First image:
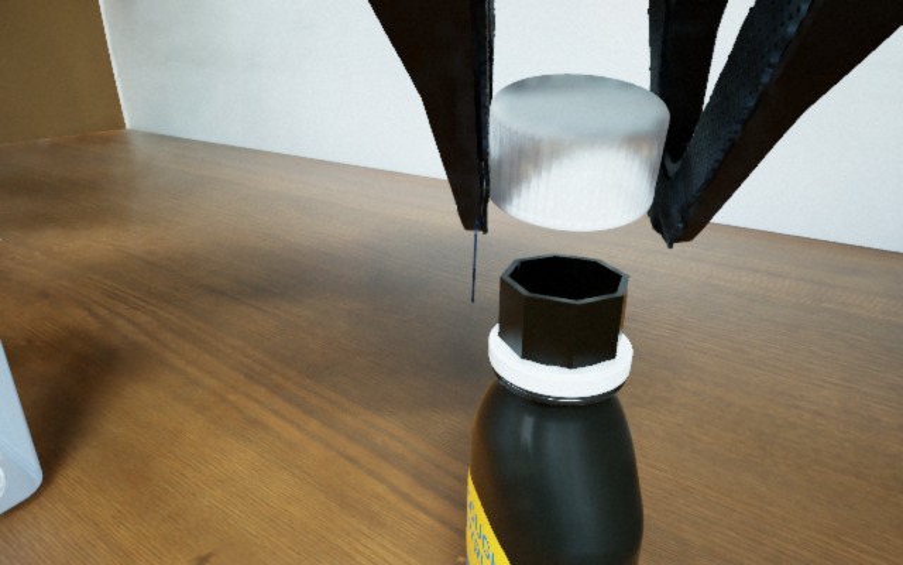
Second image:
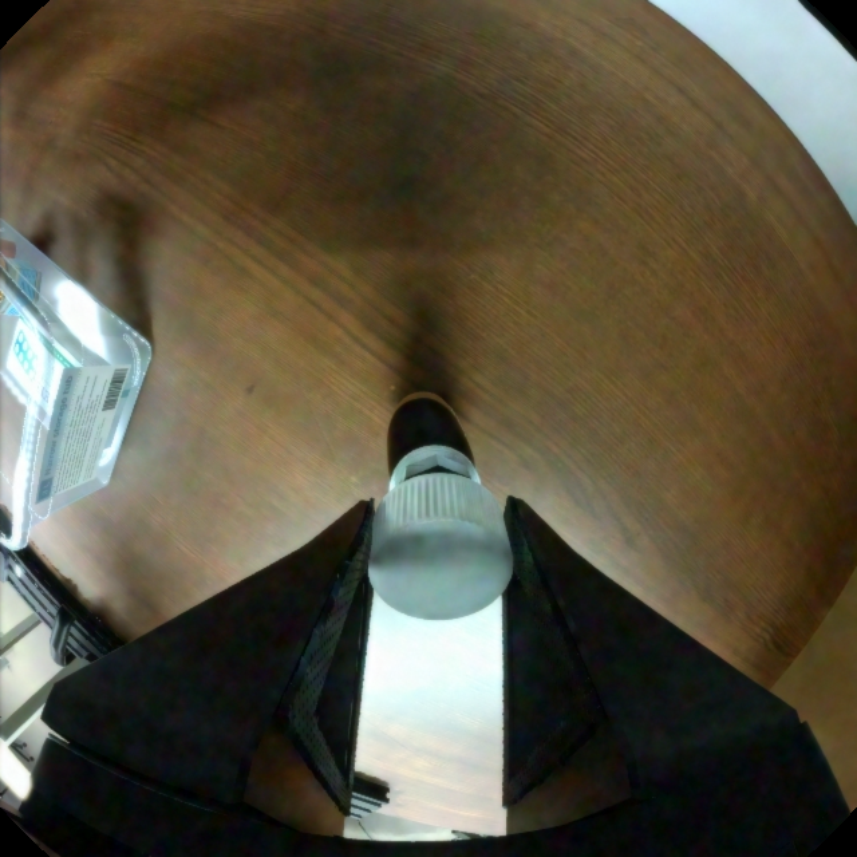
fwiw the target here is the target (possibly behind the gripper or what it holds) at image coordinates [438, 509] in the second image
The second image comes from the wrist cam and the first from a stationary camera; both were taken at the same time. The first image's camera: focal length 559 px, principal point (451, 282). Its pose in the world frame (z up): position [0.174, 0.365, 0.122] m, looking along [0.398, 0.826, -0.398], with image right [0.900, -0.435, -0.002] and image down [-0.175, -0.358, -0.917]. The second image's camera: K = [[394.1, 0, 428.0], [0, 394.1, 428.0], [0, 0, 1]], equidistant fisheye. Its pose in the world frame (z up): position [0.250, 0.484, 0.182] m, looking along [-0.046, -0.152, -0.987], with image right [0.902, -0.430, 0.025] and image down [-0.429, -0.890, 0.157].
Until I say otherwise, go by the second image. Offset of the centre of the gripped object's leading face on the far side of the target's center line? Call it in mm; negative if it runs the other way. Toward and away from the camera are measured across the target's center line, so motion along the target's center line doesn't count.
-1.6

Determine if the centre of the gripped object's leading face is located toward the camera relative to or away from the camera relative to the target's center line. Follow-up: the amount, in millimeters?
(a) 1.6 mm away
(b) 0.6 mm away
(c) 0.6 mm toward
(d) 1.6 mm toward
d

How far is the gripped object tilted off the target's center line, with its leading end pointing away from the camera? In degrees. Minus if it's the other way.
-14

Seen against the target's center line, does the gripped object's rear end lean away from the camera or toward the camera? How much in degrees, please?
away, 14°

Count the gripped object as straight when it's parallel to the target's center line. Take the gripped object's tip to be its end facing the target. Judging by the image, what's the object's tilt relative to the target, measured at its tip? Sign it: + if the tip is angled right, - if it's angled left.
2°

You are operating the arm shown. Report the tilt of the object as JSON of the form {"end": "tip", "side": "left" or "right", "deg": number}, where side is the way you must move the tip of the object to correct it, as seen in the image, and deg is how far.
{"end": "tip", "side": "left", "deg": 2}
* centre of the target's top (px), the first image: (565, 276)
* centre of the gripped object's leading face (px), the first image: (567, 187)
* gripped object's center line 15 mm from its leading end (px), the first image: (578, 108)
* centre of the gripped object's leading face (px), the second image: (438, 528)
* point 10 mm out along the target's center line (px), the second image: (439, 523)
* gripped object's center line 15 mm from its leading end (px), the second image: (441, 573)
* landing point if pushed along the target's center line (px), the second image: (435, 503)
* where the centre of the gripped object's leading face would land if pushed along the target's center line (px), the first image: (560, 273)
